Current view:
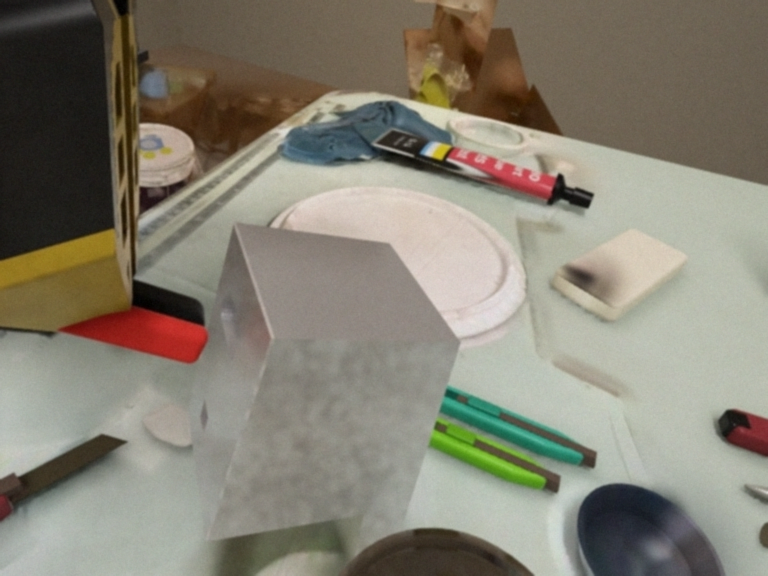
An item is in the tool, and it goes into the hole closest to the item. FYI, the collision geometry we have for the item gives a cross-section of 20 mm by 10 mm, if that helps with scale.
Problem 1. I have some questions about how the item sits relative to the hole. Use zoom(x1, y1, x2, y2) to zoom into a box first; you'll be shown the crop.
zoom(90, 250, 260, 420)
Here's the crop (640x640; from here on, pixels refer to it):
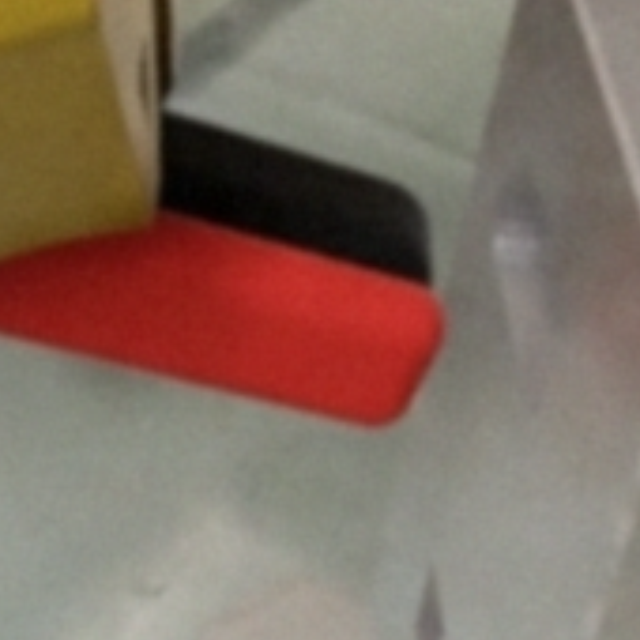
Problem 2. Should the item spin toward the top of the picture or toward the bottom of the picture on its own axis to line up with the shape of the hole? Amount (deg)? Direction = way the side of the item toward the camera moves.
6.4° down
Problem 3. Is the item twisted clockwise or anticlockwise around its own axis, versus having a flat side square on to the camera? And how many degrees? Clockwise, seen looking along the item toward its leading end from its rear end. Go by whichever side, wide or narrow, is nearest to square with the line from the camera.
30.7° clockwise
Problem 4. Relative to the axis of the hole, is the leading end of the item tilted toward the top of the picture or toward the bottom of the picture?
down
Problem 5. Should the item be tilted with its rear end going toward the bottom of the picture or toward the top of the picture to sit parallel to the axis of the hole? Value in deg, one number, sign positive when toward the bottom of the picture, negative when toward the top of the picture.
14.7
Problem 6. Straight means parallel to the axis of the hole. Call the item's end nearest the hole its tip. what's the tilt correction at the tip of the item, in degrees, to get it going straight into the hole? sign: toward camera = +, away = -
+2.3°
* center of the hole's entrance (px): x=526, y=271
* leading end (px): x=423, y=310
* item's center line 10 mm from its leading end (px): x=275, y=268
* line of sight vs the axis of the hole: 75.7°
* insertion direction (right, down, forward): [0.86, 0.07, 0.51]
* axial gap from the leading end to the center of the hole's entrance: 7 mm
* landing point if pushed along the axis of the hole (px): x=522, y=313
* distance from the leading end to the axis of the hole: 3 mm
